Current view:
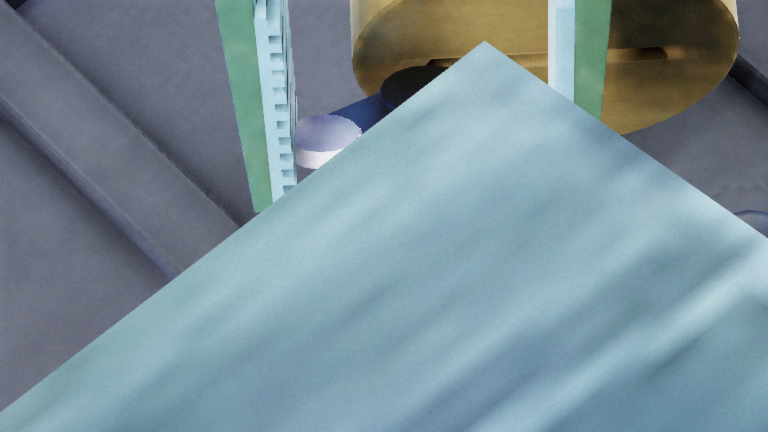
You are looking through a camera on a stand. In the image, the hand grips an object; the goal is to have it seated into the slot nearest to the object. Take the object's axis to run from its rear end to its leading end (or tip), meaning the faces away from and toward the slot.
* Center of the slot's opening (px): (545, 59)
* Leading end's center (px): (430, 68)
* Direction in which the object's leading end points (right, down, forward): [0.08, -0.57, 0.82]
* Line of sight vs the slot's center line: 61°
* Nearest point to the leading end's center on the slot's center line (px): (546, 74)
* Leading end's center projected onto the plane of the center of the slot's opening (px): (429, 53)

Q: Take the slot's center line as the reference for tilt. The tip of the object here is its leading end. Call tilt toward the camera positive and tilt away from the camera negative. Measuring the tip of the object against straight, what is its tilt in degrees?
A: -29°

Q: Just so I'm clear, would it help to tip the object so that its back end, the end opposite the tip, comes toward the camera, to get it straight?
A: No

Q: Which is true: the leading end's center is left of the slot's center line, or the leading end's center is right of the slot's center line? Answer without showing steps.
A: Left

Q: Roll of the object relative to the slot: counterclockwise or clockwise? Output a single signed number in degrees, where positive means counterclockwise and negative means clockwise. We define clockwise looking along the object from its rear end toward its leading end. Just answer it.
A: 0

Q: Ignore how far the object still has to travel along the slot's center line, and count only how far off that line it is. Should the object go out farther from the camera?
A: Yes

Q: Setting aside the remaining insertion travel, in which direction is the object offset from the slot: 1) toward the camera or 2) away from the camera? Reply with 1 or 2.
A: 1

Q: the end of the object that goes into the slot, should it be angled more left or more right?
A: left

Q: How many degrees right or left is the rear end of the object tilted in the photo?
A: 5° left.
